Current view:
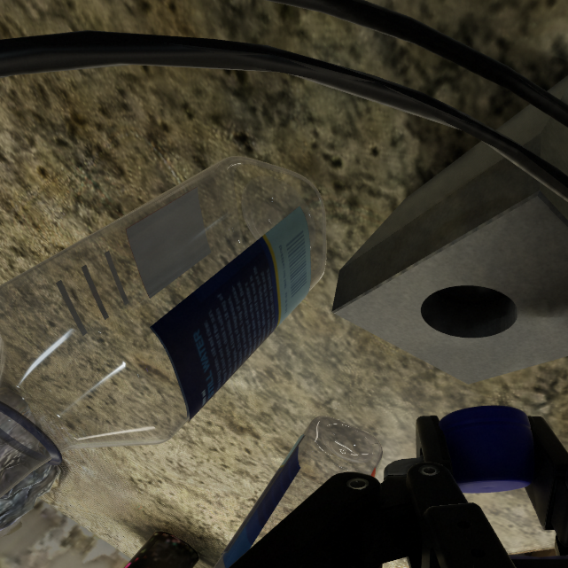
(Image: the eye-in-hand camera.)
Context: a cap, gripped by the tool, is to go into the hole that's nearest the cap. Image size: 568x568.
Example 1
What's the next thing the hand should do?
Swing the cap's rear end 9 deg to the left and 3 deg nearer to the camera, pivoting on its leading end. Move the cap 7 mm to the left and 14 mm nearer to the camera. Then guide it straight in.
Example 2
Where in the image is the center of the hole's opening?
(468, 314)
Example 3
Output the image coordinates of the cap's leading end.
(481, 418)
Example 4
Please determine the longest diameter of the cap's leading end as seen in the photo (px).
89 px
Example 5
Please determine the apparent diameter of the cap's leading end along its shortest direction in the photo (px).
26 px
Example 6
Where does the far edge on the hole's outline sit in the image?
(467, 337)
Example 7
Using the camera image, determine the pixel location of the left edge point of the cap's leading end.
(437, 421)
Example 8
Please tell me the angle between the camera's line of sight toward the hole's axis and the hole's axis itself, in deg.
58 deg
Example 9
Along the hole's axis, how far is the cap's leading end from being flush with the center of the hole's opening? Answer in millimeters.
31 mm
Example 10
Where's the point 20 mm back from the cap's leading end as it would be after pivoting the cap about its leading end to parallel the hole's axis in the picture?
(478, 476)
